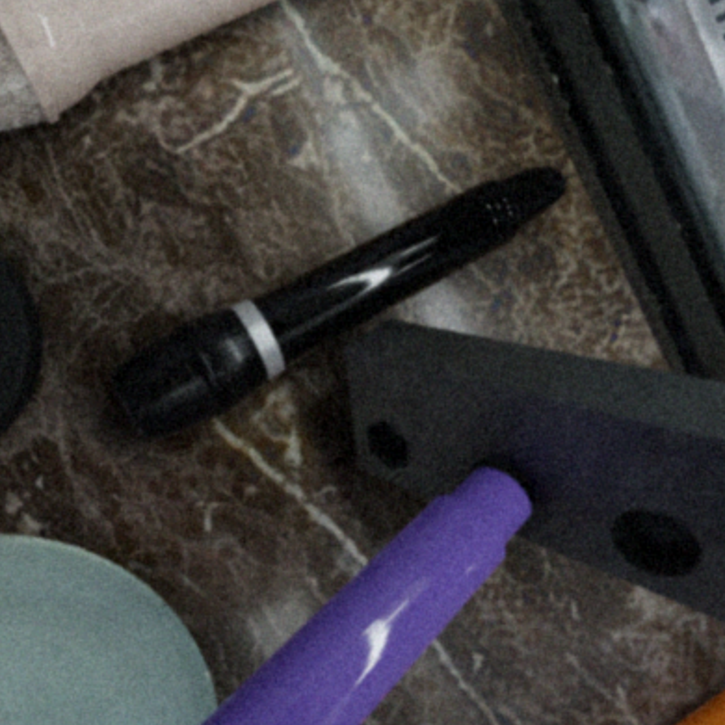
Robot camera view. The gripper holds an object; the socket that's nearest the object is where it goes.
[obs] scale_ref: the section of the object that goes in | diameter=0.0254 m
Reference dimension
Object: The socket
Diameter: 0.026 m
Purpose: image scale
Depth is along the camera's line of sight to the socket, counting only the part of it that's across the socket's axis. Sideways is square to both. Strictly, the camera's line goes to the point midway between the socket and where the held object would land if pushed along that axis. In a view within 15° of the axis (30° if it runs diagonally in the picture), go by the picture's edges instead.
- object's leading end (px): (501, 493)
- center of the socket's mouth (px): (499, 486)
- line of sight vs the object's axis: 57.6 deg
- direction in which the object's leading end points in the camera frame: [0.72, -0.59, 0.37]
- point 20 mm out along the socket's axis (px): (471, 514)
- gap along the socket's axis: 5.9 mm
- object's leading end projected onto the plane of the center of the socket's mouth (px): (510, 484)
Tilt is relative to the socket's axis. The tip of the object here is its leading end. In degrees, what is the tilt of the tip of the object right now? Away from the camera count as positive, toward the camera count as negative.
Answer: -11.6°
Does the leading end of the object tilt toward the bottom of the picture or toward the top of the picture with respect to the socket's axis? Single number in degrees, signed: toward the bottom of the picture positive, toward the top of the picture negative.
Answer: -1.3
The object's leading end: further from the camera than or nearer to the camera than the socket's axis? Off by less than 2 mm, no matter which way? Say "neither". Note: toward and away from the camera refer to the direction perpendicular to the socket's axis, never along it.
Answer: nearer
